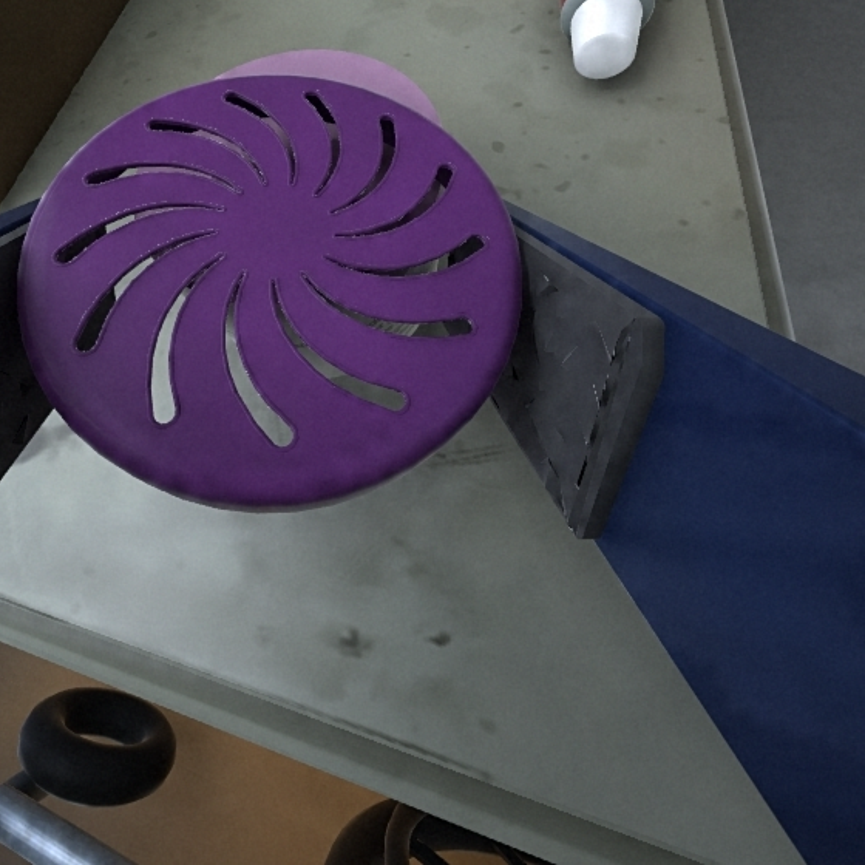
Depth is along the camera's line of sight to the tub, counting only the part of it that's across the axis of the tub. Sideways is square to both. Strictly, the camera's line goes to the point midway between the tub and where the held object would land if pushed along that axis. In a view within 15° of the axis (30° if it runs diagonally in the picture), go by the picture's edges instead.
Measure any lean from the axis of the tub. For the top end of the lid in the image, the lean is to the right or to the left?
right
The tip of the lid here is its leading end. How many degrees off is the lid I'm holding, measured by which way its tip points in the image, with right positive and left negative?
-13°
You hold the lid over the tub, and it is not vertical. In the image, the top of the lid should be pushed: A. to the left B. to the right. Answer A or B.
A
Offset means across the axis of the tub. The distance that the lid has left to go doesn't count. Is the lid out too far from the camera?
No
